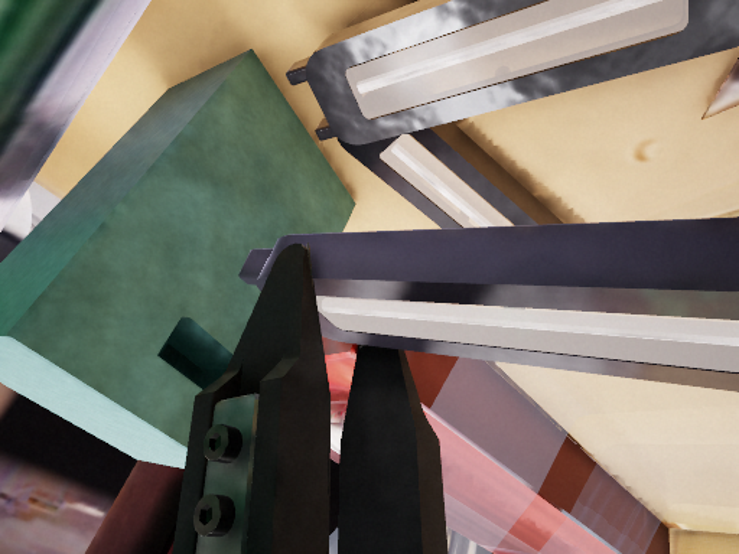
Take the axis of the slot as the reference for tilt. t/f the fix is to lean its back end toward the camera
false
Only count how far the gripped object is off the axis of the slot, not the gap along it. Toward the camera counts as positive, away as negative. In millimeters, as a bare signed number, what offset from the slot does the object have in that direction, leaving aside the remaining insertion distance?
3.1
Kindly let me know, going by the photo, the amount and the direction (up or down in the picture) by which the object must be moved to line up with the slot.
Down, 20.7 mm
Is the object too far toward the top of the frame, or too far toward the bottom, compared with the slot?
Too far toward the top
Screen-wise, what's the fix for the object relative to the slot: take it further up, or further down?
Take it further down on the screen.
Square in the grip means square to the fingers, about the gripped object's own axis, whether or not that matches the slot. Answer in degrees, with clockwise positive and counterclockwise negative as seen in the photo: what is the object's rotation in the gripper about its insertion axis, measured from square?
+8°
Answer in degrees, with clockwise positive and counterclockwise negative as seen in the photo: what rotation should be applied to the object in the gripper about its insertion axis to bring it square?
-8°
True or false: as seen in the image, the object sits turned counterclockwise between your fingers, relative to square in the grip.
False
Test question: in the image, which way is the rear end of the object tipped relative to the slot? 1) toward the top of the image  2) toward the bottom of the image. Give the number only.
2
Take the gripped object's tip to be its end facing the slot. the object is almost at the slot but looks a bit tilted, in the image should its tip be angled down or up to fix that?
its tip should be angled down.
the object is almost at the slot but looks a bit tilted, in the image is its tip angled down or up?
its tip is angled up.
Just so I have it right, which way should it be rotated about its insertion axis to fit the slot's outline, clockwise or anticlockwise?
Clockwise
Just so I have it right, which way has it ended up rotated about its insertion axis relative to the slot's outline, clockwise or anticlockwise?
Anticlockwise
